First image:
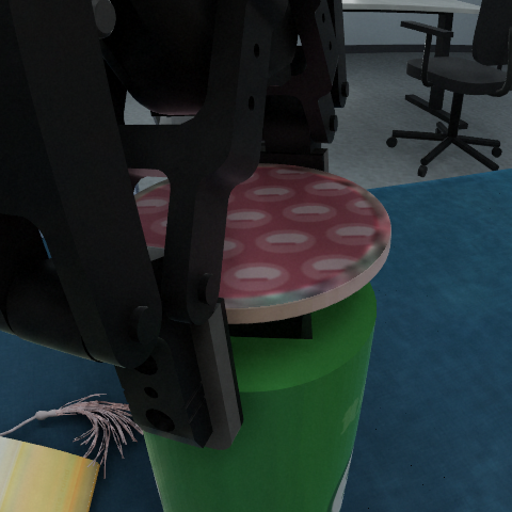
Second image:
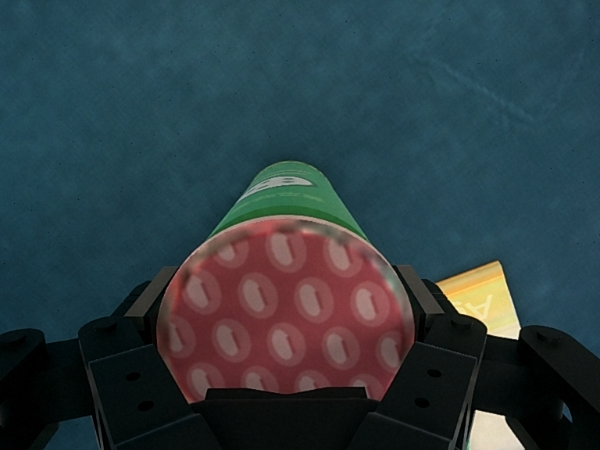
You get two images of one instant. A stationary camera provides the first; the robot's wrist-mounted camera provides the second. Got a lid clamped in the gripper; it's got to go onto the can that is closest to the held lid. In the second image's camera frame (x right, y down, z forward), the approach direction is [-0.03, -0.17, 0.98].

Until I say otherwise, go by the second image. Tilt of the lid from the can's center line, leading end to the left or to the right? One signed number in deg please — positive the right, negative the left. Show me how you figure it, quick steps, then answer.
Leading end at [286, 337]
10 mm back along its center line: [286, 356]
If it were straight, that would be at [286, 353]
The difference has a component of 0.4 px to the left
At about 3.9 px/mm, that's 0.4 / 3.9 = 0.1 mm
Its rear end leans asin(0.1 / 10) = 1° that way, so its leading end points to the right
Answer: 1
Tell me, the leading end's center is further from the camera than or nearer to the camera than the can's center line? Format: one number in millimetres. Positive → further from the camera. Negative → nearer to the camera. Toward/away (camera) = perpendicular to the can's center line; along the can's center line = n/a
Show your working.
The second image: leading end at [286, 337], can at [287, 311]
The first image: leading end at [245, 233], can at [246, 293]
Let g be the gap along the axis, d the offset away from the second image's camera, and s the offset to the right in the second image
s ≈ -0.2 mm
In the second image it looks 7.1 mm out along the axis: 0.36 g + 0.93 d = 7.1
In the first image it looks 14.8 mm out along the axis: 0.79 g + 0.23 d - 0.58 s = 14.8
Solving: g = 18.4 mm, d = 0.5 mm
Answer: 0.5
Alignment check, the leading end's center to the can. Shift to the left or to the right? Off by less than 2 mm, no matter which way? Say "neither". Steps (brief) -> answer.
Leading end at [286, 337], can at [287, 311]
Gap along the axis ≈ 18.5 mm
Pushed straight on, it lands at [286, 312]
Its miss has a component of 0.7 px to the left
Scale that way ≈ 3.12 px/mm
Offset = 0.7 / 3.12 = 0.2 mm
Answer: neither
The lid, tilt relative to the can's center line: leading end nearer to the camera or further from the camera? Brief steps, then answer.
If it were straight, the lid would be seen about 24° from end-on
It's seen about 28° from end-on
Its rear end leans 28 - 24 = 4° further from the camera, so its leading end points nearer to the camera
Answer: nearer
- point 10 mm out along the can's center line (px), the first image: [246, 262]
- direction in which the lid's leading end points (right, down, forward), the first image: [0.06, 0.88, 0.47]
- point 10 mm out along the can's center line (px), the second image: [287, 323]
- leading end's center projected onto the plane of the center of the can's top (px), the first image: [245, 292]
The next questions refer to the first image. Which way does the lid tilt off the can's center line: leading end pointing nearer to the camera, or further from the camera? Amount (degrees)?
2° nearer
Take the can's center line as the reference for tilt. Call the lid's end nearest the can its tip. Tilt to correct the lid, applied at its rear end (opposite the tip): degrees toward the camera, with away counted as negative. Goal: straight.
2°
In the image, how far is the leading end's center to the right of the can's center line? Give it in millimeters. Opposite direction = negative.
-0.4
